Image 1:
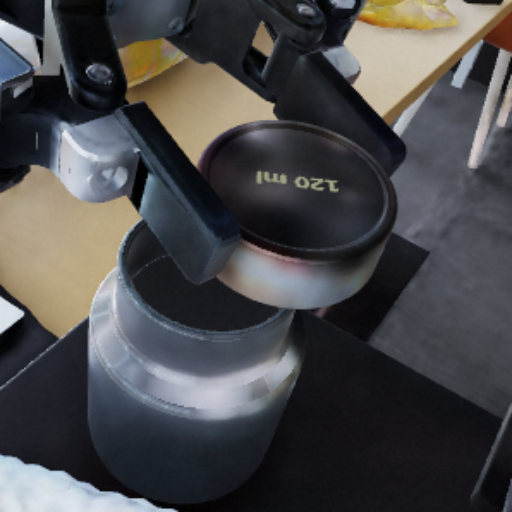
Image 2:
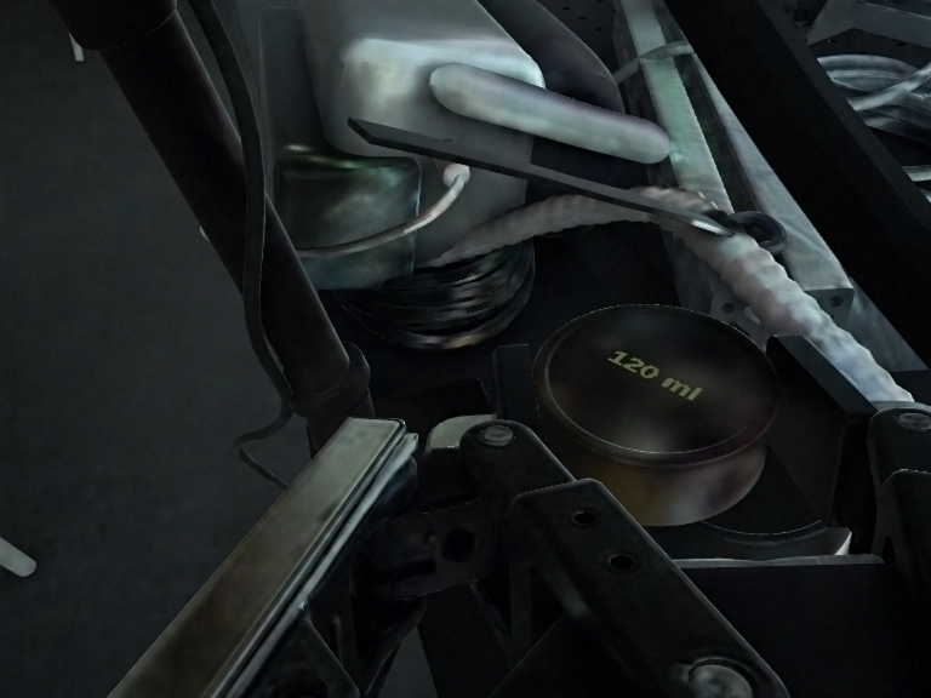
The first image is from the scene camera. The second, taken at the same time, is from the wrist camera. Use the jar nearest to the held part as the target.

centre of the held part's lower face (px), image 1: x=284, y=232
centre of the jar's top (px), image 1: x=212, y=260
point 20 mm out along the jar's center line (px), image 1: x=225, y=193
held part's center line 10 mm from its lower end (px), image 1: x=291, y=202
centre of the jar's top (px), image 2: x=747, y=449
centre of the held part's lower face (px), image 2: x=645, y=434
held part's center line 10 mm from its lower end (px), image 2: x=650, y=398
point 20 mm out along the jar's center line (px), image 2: x=757, y=376
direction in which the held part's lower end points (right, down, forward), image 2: [0.03, 0.79, 0.61]
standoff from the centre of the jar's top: 0.0029 m
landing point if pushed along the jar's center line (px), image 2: x=645, y=444
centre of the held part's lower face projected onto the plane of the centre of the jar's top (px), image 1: x=281, y=241
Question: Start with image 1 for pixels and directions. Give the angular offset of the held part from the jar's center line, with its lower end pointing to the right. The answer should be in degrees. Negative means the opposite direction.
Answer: +2
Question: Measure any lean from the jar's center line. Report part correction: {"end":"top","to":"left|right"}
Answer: {"end":"top","to":"right"}
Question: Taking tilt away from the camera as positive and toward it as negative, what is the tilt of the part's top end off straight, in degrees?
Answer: -4°
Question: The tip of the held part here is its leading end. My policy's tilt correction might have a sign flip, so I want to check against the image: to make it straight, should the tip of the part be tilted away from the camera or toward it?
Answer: The tip should be tilted toward the camera.
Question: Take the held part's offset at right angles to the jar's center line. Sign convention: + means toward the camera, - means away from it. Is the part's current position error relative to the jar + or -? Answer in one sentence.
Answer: The error is -.
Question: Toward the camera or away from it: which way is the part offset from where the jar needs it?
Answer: Away
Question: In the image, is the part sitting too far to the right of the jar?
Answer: Yes
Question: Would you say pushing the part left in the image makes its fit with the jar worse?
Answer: No
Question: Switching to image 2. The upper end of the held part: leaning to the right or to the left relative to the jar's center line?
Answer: right
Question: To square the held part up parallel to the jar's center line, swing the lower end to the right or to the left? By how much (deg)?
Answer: 4° right
